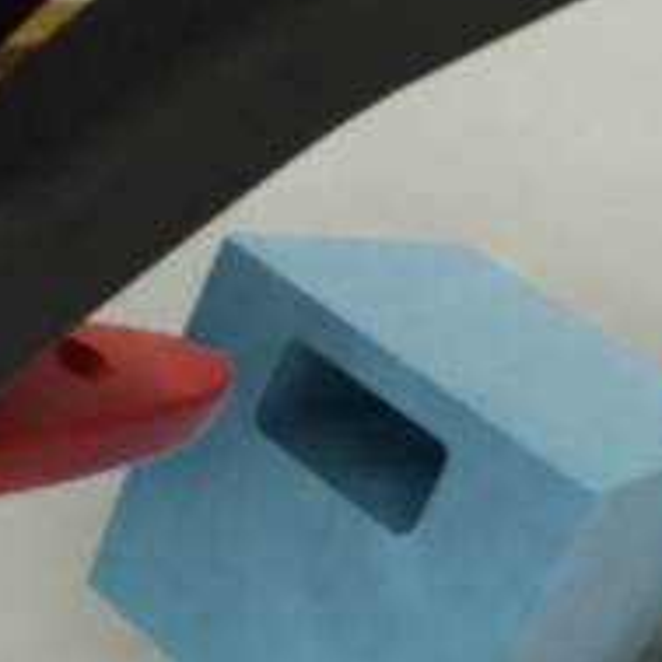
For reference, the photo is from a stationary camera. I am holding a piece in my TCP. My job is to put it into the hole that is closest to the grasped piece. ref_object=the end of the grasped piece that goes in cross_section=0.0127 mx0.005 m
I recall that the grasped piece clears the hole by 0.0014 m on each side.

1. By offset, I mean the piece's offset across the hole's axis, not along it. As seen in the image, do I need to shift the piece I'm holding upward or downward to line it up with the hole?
downward
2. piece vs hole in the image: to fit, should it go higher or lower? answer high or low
low
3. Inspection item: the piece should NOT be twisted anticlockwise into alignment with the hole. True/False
False
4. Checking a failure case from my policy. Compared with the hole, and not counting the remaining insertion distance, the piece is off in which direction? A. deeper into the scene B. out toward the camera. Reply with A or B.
A
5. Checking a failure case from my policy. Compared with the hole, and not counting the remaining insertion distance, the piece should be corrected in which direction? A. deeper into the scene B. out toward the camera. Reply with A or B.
B
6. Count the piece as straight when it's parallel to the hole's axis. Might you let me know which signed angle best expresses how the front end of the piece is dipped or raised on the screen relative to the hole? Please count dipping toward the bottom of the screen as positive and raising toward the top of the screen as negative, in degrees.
+2°
